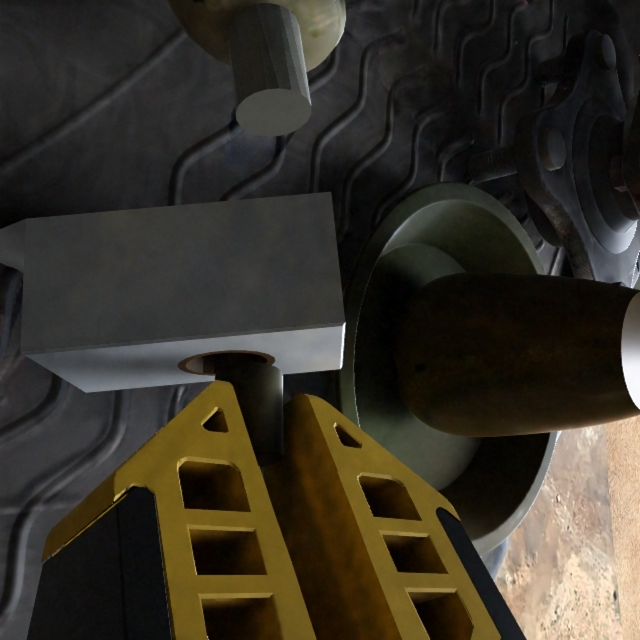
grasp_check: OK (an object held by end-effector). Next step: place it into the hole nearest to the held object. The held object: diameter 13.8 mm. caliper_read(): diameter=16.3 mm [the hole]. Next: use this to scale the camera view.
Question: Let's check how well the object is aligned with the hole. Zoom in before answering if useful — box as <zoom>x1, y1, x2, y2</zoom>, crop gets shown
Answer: <zoom>120, 320, 330, 530</zoom>
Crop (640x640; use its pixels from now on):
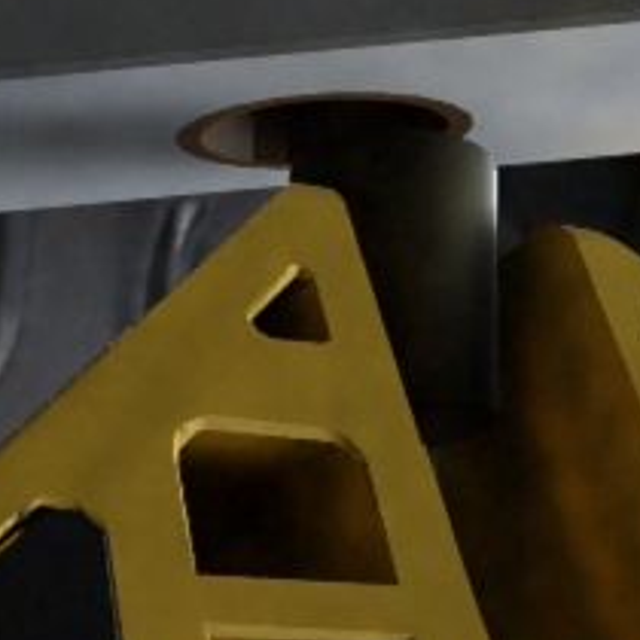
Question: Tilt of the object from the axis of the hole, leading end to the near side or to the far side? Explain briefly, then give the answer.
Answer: Leading end at [392, 166]
10 mm back along its center line: [397, 308]
If it were straight, that would be at [401, 313]
The difference has a component of 3.6 px to the near side
At about 2.66 px/mm, that's 3.6 / 2.66 = 1.4 mm
Its rear end leans asin(1.4 / 10) = 8° that way, so its leading end points to the far side
Answer: far side
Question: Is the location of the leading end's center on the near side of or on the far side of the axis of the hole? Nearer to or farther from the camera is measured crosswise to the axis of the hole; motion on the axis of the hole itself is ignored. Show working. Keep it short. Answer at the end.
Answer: Leading end at [392, 166], hole at [326, 133]
Gap along the axis ≈ 1.8 mm
Pushed straight in, it lands at [391, 140]
Its miss has a component of 10.9 px to the far side
Scale that way ≈ 3.78 px/mm
Offset = 10.9 / 3.78 = 2.9 mm
Answer: far side
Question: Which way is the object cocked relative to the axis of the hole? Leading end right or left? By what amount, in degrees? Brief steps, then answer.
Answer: Leading end at [392, 166]
10 mm back along its center line: [397, 308]
If it were straight, that would be at [401, 313]
The difference has a component of 4.7 px left
At about 15.33 px/mm, that's 4.7 / 15.33 = 0.3 mm
Its rear end leans asin(0.3 / 10) = 2° that way, so its leading end points right
Answer: 2° right
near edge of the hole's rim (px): [322, 99]
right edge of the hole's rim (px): [450, 125]
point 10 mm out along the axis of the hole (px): [333, 282]
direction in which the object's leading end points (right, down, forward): [-0.07, -0.90, 0.44]
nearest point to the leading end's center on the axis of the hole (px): [327, 159]
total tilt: 8°
